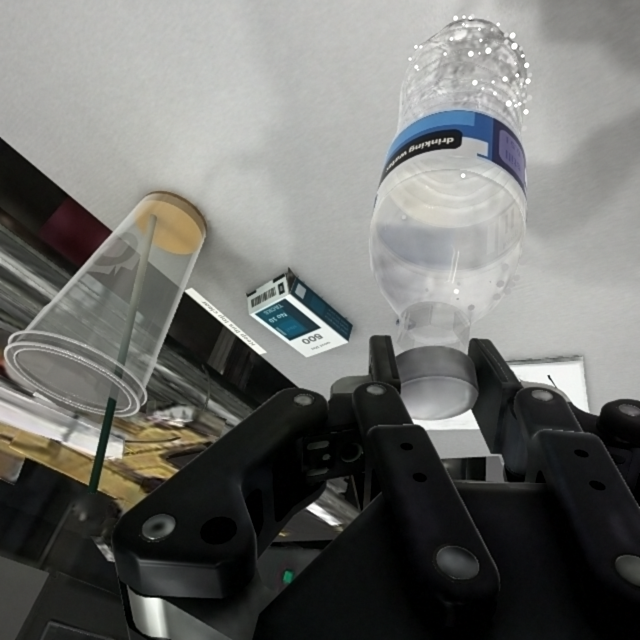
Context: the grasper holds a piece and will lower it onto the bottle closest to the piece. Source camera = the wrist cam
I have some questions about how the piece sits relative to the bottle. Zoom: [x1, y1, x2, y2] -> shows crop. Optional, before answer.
[330, 260, 490, 420]
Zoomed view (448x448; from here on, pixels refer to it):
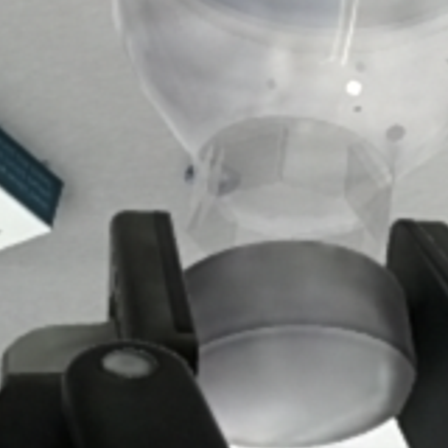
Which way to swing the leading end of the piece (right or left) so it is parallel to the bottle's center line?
right
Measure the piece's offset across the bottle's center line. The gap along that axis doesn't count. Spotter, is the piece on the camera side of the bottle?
No
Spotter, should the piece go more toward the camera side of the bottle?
Yes
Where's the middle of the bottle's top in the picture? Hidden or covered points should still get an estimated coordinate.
(284,236)
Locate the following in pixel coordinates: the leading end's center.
(277,307)
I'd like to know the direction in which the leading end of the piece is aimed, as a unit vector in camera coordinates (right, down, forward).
[0.05, -0.78, 0.62]
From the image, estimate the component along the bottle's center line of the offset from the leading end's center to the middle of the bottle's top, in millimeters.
8 mm
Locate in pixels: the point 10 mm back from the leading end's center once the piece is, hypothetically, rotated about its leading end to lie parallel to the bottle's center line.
(268,378)
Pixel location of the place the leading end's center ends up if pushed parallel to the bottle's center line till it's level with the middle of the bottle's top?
(284,251)
